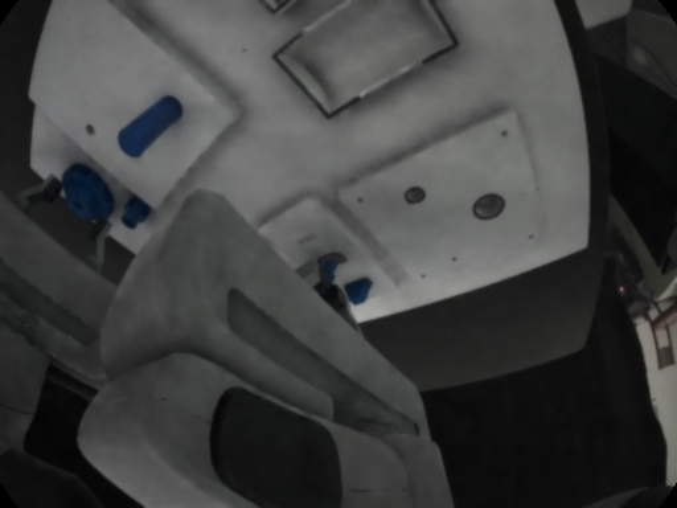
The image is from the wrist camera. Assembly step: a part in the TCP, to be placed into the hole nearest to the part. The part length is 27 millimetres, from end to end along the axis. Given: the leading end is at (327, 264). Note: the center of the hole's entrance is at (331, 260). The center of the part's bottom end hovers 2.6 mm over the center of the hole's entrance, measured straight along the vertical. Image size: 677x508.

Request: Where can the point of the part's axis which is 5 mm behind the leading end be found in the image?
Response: (325, 269)
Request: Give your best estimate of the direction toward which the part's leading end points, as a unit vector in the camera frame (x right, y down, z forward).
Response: [0.33, -0.73, 0.60]
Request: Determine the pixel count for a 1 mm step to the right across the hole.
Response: 1.3
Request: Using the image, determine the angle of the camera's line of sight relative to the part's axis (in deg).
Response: 56 degrees
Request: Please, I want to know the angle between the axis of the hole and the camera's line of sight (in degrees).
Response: 52 degrees
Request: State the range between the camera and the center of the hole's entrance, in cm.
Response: 21.1 cm
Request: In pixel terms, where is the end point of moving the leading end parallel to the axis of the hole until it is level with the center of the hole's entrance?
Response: (328, 262)
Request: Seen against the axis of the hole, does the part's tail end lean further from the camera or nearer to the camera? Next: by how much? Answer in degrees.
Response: further, 2 degrees
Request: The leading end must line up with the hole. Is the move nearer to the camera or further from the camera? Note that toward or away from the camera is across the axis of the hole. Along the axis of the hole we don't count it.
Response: nearer
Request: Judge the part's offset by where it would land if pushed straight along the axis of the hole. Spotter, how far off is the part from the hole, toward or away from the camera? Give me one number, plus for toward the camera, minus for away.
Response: -2.5 mm
